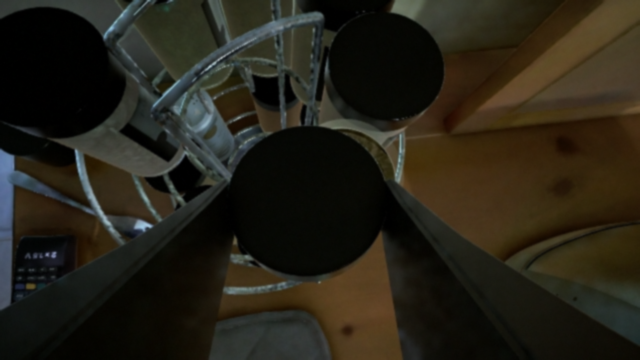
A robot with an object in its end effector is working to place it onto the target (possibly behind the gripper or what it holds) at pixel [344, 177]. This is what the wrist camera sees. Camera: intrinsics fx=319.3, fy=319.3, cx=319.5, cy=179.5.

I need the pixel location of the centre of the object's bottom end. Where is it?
[308, 207]

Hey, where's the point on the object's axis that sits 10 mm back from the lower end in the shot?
[307, 195]

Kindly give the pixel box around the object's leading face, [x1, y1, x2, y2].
[236, 145, 380, 282]

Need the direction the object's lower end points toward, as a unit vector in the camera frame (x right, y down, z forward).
[0.00, 0.41, 0.91]

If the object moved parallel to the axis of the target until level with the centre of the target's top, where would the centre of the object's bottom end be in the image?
[306, 212]

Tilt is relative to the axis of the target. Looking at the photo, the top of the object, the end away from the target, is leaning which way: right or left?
left

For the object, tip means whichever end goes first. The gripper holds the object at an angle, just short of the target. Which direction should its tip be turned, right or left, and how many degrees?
Left, 4.4 degrees

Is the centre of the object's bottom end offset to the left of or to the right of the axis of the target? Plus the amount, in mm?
left, 14.0 mm

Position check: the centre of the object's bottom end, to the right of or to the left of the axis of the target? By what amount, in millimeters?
left, 14.0 mm

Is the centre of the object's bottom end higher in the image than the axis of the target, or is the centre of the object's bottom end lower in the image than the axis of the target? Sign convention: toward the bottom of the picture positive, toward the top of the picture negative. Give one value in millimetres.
12.9

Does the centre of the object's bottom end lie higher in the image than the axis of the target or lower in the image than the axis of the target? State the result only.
lower

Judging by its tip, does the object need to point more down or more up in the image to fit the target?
up

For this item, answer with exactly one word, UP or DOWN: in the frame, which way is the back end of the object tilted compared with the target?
UP
